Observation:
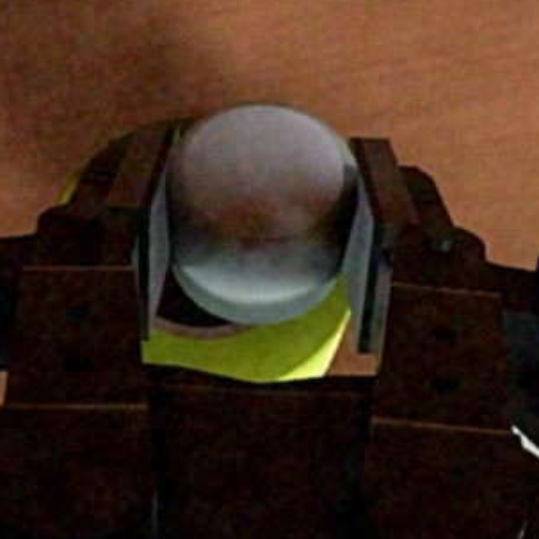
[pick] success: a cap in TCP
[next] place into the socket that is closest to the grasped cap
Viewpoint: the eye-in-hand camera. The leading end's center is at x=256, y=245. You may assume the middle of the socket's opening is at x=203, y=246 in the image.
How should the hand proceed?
Tilt the cap's rear end 5° toward the viewer, pivoting on its leading end. Shift the cap 9.5 mm to the left and 1.1 mm away from the viewer. Then push it straight in.
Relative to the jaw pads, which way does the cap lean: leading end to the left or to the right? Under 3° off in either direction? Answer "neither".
neither
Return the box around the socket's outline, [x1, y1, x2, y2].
[115, 170, 290, 327]
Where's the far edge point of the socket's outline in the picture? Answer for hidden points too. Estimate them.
x=208, y=170
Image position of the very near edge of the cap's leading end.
x=253, y=324
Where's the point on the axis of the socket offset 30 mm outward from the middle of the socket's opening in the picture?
x=202, y=162
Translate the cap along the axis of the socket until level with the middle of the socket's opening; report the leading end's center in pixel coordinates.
x=255, y=254
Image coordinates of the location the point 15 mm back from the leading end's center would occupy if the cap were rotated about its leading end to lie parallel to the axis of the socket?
x=261, y=206
